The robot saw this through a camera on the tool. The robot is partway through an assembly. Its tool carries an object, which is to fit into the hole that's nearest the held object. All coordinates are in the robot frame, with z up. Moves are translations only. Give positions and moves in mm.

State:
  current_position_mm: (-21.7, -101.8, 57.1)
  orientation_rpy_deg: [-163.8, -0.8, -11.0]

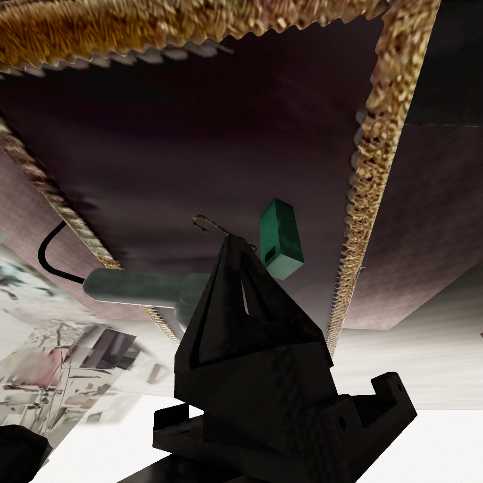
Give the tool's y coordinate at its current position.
-101.8 mm

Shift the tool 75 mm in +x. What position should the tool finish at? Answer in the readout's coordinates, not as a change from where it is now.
(53.3, -101.8, 57.1)
